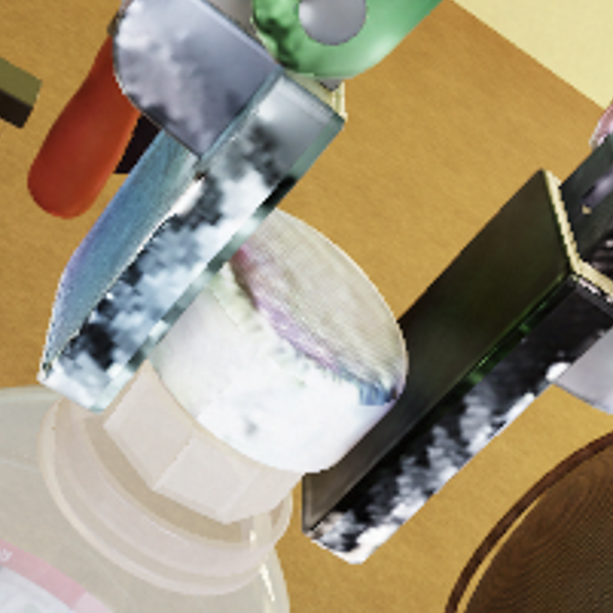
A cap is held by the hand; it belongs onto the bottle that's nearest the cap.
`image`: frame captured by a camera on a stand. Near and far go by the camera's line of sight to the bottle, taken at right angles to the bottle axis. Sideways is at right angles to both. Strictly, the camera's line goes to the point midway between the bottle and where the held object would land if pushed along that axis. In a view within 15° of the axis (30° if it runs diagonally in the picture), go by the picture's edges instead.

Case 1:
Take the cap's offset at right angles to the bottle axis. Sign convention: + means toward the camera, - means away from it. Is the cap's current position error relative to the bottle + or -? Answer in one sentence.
The error is -.
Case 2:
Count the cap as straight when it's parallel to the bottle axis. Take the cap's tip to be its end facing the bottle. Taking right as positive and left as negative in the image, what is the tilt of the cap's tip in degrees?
-4°
